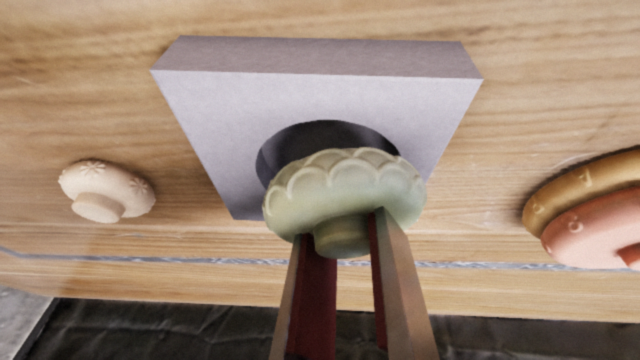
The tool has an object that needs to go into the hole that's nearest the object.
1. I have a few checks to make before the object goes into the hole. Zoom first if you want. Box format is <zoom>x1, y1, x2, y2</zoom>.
<zoom>260, 60, 560, 360</zoom>
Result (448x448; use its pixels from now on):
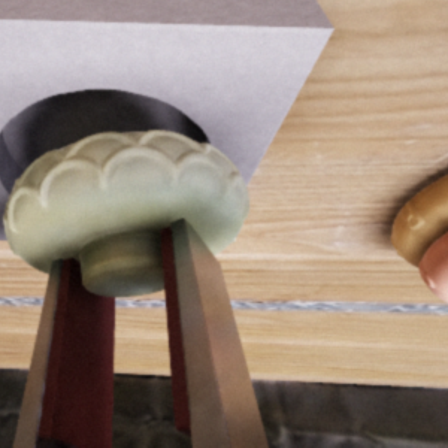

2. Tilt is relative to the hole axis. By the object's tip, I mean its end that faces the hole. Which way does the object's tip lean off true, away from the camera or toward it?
Toward

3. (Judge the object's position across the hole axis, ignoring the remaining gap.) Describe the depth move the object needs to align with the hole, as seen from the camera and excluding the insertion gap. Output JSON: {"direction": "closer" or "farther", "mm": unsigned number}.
{"direction": "farther", "mm": 1.8}

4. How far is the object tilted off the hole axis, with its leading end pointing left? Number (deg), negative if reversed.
6.6

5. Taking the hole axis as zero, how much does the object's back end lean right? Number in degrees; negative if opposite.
6.6
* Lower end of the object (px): [121, 195]
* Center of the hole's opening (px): [102, 175]
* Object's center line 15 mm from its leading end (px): [126, 241]
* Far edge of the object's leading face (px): [117, 239]
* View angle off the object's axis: 59.4 degrees
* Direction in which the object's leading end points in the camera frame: [-0.06, -0.83, 0.55]
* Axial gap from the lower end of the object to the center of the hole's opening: 8.9 mm
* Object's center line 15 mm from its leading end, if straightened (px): [120, 240]
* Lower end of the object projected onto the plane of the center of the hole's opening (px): [121, 172]
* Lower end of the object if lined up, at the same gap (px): [101, 198]
